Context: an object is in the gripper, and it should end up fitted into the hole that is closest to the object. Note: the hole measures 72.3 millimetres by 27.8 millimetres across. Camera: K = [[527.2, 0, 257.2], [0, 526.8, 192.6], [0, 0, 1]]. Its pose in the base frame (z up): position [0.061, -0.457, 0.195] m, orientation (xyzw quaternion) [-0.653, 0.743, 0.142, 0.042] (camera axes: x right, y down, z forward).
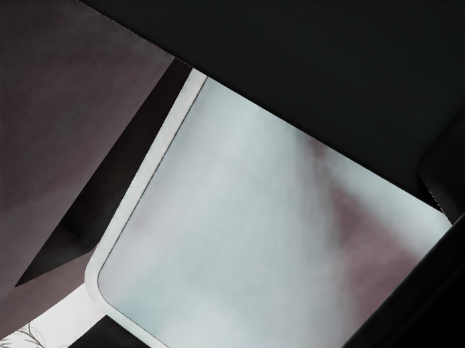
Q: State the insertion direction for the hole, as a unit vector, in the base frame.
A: [0.74, 0.67, 0.00]
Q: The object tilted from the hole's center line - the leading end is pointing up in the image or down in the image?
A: down
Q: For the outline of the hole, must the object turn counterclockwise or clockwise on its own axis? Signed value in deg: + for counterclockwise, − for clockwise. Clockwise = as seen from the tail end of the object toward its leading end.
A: -7
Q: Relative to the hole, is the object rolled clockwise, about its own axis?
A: no
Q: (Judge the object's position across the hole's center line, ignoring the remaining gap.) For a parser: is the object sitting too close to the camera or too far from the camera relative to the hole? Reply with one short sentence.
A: It is too far from the camera.
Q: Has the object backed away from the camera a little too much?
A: Yes
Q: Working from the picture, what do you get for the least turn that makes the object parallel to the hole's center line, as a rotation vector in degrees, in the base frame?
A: [-2, 2, -5]
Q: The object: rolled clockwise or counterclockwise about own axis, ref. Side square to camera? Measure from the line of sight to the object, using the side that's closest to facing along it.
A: counterclockwise
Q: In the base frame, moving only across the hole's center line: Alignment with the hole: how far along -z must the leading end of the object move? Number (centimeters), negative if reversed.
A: -0.16
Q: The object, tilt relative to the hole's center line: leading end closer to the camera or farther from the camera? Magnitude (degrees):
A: 1° closer
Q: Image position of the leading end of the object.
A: (167, 148)
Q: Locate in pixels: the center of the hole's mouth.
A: (152, 137)
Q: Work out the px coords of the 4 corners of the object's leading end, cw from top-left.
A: (223, 7), (260, 12), (130, 240), (77, 280)
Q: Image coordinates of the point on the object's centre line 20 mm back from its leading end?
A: (250, 207)
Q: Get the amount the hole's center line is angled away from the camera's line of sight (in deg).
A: 73
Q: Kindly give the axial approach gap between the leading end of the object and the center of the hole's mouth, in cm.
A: 0.34
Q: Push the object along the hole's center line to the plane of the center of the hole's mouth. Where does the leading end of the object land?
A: (154, 137)
